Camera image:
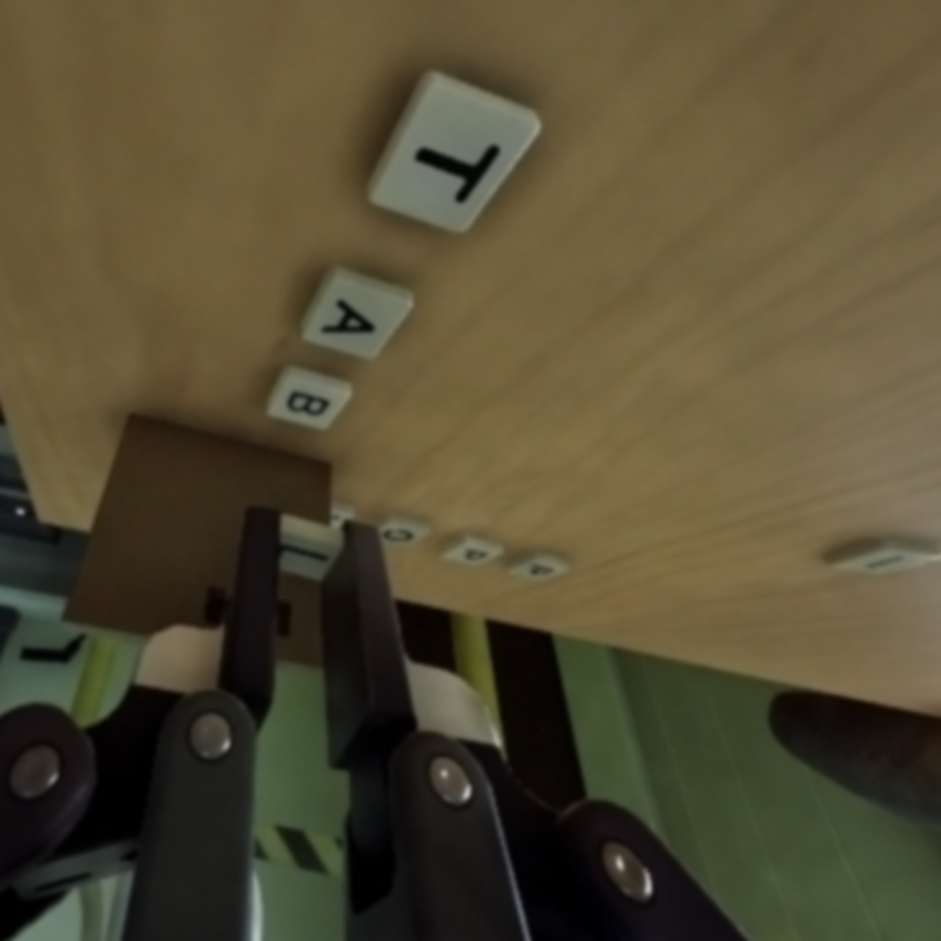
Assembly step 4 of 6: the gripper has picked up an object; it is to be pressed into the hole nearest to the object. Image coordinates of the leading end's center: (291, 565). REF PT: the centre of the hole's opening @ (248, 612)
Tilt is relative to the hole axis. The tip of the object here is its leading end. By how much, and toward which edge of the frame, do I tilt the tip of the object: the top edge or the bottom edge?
6° toward the top edge
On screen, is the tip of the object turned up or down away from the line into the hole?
down
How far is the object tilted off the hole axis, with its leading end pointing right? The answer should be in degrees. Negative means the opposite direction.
7
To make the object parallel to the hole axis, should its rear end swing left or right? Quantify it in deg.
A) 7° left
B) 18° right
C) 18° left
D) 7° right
D
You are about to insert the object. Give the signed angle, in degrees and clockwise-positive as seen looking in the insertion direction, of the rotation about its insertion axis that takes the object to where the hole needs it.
-7°
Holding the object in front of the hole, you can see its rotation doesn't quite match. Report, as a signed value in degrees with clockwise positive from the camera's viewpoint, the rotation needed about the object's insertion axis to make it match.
-7 degrees
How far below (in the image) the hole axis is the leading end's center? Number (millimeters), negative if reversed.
-5.6
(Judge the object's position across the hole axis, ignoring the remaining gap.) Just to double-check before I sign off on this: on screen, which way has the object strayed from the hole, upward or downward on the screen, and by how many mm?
Upward, 5.6 mm
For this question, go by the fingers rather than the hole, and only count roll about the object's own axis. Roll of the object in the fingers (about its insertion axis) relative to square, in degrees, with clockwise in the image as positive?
5°
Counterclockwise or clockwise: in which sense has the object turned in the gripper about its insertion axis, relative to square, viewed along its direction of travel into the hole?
Clockwise
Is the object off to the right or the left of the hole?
It's off to the right.
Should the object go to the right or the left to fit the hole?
It should go to the left.
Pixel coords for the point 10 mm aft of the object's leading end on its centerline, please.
(301, 547)
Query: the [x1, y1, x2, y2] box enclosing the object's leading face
[250, 546, 331, 584]
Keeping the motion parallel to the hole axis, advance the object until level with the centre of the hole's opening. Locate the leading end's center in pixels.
(259, 591)
